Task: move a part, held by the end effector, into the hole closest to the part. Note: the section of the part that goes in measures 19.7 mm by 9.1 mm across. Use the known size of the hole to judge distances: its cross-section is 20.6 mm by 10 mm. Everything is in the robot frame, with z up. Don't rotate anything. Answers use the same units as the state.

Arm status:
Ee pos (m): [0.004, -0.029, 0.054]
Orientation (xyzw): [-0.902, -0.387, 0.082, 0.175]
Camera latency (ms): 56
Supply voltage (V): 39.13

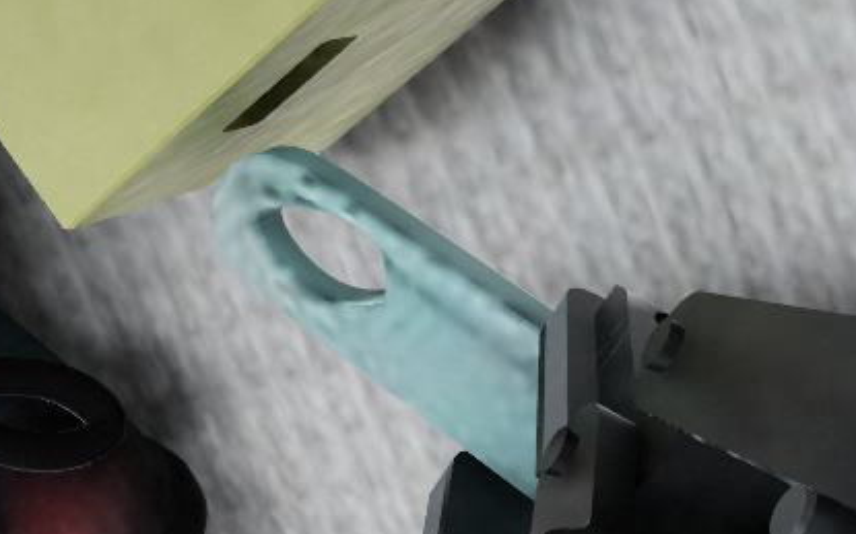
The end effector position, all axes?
[0.004, -0.029, 0.054]
